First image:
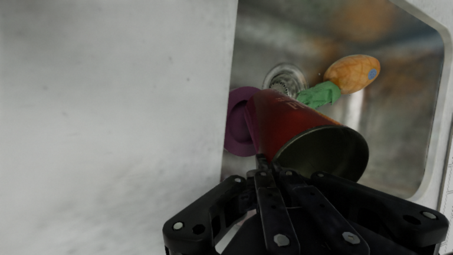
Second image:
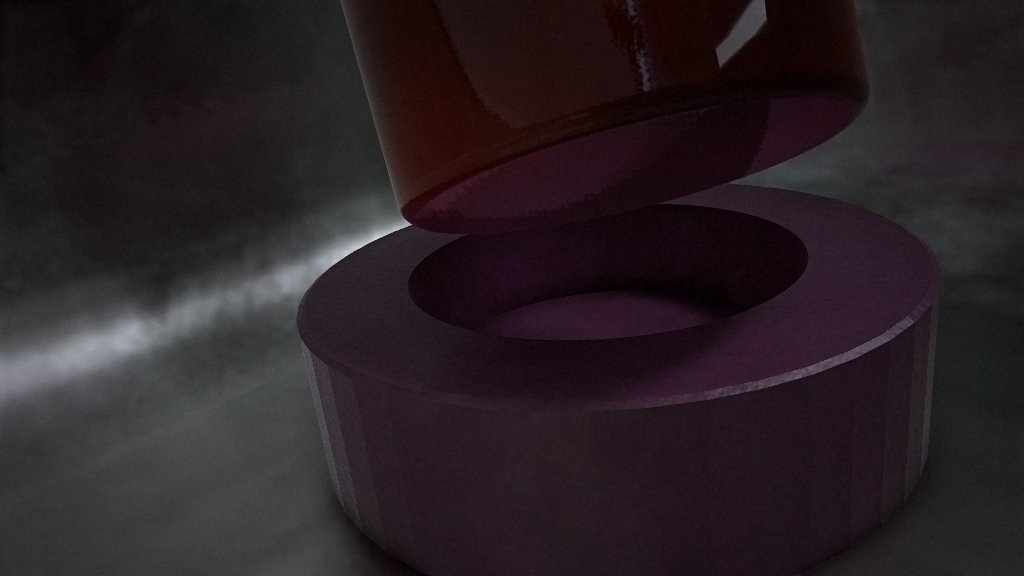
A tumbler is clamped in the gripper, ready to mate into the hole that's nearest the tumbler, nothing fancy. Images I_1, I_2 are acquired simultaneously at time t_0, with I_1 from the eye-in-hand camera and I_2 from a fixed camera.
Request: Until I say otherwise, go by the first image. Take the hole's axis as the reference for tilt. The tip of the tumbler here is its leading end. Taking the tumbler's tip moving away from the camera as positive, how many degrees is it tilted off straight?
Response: 13.9°
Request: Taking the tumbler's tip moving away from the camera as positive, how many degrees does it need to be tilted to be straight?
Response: -13.9°
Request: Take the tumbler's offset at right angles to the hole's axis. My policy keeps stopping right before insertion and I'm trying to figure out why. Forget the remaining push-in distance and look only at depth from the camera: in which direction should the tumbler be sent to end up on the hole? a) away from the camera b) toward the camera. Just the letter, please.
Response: b
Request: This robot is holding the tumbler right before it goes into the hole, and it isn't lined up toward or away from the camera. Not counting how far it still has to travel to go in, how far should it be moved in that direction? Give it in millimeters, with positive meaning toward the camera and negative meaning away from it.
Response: +16.4 mm
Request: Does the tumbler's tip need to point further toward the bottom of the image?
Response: Yes
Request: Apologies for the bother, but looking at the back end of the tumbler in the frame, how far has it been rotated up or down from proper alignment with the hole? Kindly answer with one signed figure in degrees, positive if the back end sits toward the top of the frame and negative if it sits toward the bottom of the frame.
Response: -22.1°
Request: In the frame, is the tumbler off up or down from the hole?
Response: up
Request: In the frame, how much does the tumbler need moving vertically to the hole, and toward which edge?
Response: 20.6 mm, toward the bottom edge
